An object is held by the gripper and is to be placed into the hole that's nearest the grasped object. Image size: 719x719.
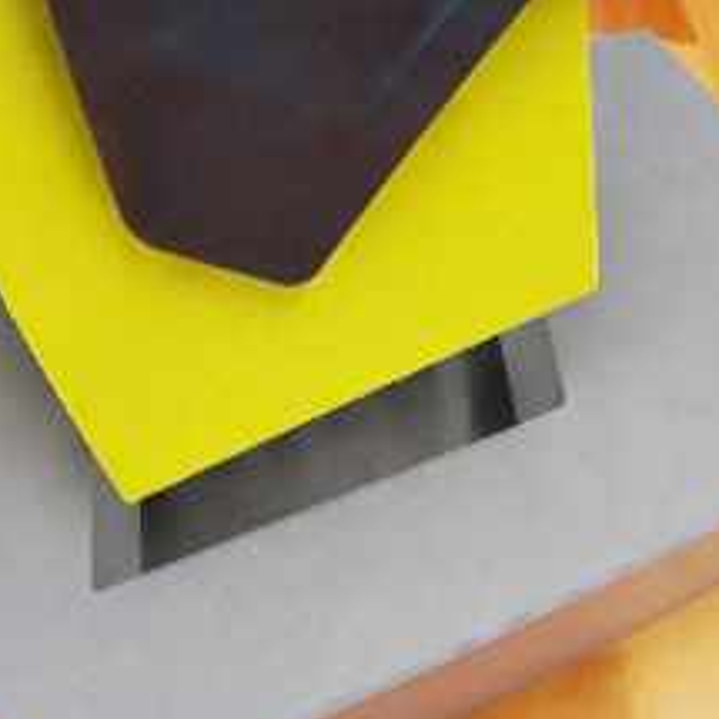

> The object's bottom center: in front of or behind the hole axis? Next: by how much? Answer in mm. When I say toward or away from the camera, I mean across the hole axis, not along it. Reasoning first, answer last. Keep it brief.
Bottom at (361, 270), hole at (324, 330)
Gap along the axis ≈ 6.5 mm
Pushed straight in, it lands at (360, 317)
Its miss has a component of 11.7 px away from the viewer
Scale that way ≈ 9.17 px/mm
Offset = 11.7 / 9.17 = 1.3 mm
So: Behind, 1.3 mm
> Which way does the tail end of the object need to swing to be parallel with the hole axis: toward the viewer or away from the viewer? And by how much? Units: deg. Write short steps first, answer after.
Bottom at (361, 270)
10 mm back along its center line: (335, 170)
If it were straight, that would be at (362, 183)
The difference has a component of 16.8 px away from the viewer
At about 9.24 px/mm, that's 16.8 / 9.24 = 1.8 mm
Its tail end leans asin(1.8 / 10) = 10° that way, so its bottom points toward the viewer
So: Toward, 10°
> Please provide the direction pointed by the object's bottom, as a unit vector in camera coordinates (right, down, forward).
[0.05, 0.69, 0.73]
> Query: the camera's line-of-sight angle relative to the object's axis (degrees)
52°
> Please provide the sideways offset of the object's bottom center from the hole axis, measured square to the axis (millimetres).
3.5 mm
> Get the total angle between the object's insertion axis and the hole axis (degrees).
16°
